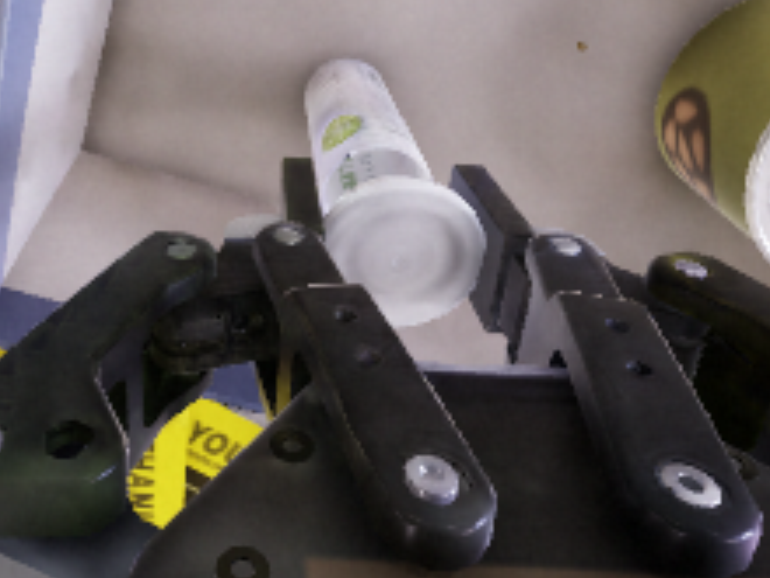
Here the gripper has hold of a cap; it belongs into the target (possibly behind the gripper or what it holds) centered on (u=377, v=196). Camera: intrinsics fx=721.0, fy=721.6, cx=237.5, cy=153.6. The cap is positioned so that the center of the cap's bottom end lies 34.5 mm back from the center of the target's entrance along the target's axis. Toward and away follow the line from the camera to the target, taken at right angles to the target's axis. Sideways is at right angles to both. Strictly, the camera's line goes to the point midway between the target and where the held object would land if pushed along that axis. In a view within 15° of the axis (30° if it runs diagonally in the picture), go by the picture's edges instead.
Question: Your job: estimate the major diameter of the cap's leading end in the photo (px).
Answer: 130 px
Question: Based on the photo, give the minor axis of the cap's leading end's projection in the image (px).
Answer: 106 px
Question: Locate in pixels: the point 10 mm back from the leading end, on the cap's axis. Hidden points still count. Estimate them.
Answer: (398, 259)
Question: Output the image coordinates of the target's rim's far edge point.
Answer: (392, 240)
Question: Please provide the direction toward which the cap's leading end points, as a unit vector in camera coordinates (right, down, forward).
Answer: [0.02, -0.46, 0.89]
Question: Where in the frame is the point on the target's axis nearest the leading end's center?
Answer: (400, 267)
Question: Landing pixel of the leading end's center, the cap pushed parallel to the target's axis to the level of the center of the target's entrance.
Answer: (367, 165)
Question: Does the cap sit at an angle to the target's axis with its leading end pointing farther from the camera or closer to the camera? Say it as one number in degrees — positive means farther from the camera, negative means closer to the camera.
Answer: -4
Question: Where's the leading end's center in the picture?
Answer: (389, 231)
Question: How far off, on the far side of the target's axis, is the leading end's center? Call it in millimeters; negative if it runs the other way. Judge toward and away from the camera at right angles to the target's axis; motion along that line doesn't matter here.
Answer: -9
